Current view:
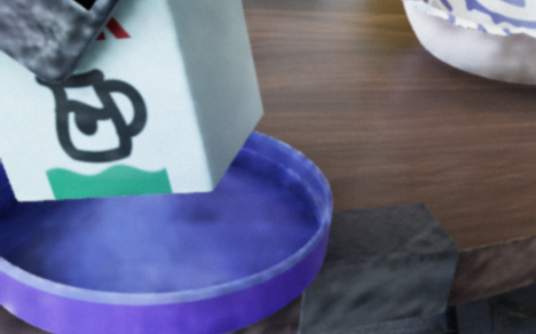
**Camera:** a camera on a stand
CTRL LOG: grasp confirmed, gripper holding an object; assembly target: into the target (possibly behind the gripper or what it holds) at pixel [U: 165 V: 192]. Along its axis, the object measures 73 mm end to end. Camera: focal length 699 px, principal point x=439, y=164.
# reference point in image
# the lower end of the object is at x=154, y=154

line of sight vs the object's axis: 68°
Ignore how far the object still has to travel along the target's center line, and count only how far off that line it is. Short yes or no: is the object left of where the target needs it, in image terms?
Yes
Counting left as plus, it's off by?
2.8 mm
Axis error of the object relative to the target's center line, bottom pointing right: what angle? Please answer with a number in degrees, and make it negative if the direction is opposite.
13
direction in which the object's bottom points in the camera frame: [0.08, 0.89, 0.44]
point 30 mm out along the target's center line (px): x=165, y=94
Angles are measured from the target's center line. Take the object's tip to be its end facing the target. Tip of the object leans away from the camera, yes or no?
No
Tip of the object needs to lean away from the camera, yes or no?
Yes
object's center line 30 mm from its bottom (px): x=124, y=50
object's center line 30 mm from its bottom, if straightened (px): x=153, y=52
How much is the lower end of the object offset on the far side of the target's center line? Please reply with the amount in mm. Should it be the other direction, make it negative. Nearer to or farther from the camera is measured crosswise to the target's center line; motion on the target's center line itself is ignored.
5.6
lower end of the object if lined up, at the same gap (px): x=165, y=163
